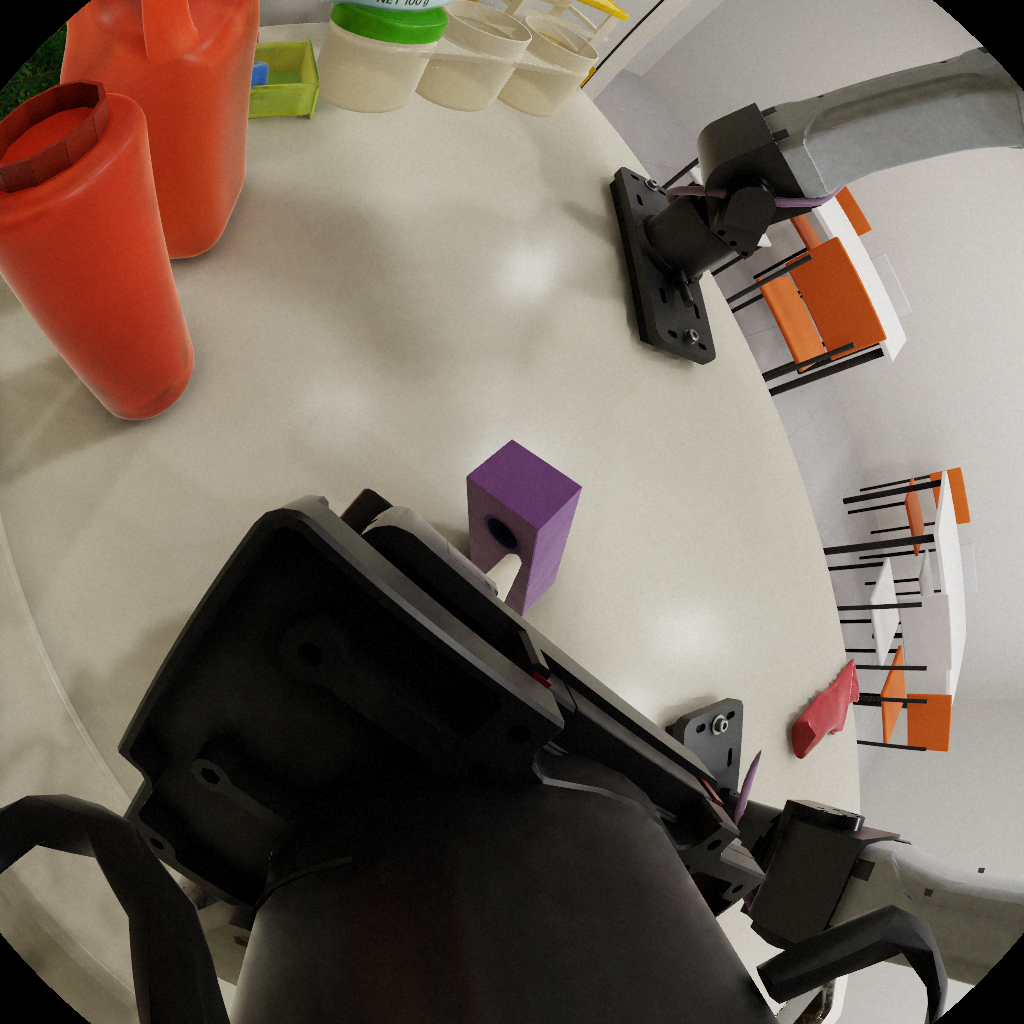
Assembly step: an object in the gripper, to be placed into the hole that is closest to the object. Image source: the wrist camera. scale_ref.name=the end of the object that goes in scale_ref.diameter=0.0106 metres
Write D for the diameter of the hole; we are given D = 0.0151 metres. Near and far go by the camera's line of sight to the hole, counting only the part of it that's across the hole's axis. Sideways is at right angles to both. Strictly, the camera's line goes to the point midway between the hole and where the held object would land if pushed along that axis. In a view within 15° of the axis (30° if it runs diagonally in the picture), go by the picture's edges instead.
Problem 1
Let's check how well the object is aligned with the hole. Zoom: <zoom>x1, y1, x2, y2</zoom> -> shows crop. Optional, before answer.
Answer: <zoom>470, 470, 600, 600</zoom>
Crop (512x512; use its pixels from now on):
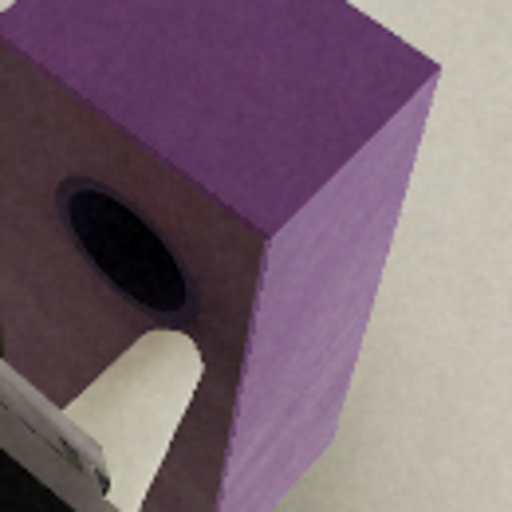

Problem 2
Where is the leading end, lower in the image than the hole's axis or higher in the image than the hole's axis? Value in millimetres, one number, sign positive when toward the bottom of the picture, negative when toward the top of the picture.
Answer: 10

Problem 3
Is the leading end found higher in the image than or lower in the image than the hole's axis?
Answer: Lower

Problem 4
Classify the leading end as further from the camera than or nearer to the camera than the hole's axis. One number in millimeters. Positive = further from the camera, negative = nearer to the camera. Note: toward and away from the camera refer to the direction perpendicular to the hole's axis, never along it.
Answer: -4

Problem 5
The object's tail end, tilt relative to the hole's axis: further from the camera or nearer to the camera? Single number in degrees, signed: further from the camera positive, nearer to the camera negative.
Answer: -17.0

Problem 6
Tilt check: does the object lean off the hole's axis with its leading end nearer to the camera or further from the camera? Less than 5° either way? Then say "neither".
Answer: Further
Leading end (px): (180, 343)
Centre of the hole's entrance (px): (126, 251)
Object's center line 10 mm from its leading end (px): (130, 413)
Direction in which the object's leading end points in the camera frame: [0.45, -0.56, 0.69]
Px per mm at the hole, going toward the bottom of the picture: 10.4
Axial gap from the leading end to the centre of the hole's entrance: 4 mm
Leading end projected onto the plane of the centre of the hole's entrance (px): (210, 313)
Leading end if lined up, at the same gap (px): (96, 280)
